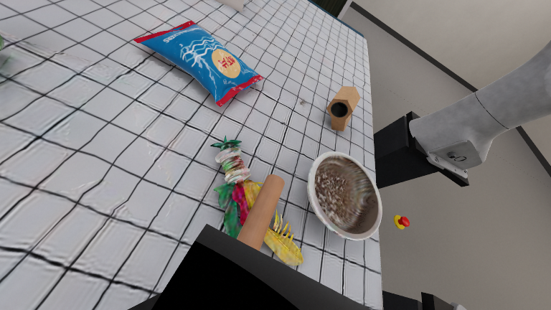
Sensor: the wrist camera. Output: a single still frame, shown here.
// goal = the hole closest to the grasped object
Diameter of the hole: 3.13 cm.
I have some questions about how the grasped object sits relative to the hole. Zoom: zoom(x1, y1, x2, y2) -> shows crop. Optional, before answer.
zoom(200, 30, 430, 260)
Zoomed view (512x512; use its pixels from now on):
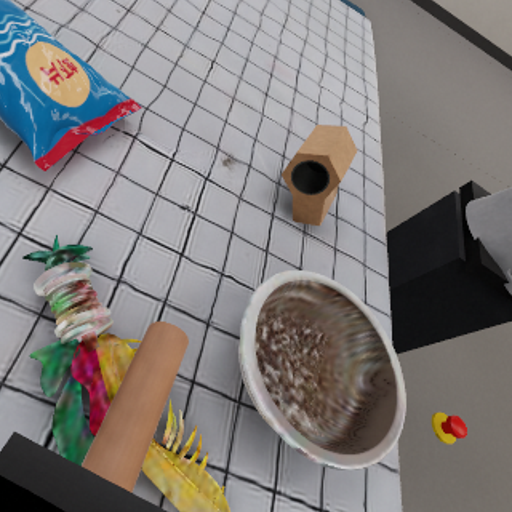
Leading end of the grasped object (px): (168, 334)
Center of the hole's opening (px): (309, 178)
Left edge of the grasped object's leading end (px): (148, 325)
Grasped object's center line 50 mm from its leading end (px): (135, 411)
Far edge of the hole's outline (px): (300, 190)
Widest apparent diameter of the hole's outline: 35 px
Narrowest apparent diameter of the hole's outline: 31 px
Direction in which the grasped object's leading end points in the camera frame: [0.34, -0.69, 0.63]

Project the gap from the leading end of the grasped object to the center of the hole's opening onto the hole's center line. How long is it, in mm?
Can't tell exactly from this far: probably 186 to 225 mm. A closer look would help.
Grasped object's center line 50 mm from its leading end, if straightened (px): (118, 403)
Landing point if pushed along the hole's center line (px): (289, 167)

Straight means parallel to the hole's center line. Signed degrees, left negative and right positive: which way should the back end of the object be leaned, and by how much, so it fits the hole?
-11°

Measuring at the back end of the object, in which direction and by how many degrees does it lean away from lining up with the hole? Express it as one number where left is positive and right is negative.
-11°

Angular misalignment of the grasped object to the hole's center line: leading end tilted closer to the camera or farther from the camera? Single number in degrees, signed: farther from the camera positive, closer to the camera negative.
4

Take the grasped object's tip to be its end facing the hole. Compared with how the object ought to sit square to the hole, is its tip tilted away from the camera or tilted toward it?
Away from the camera
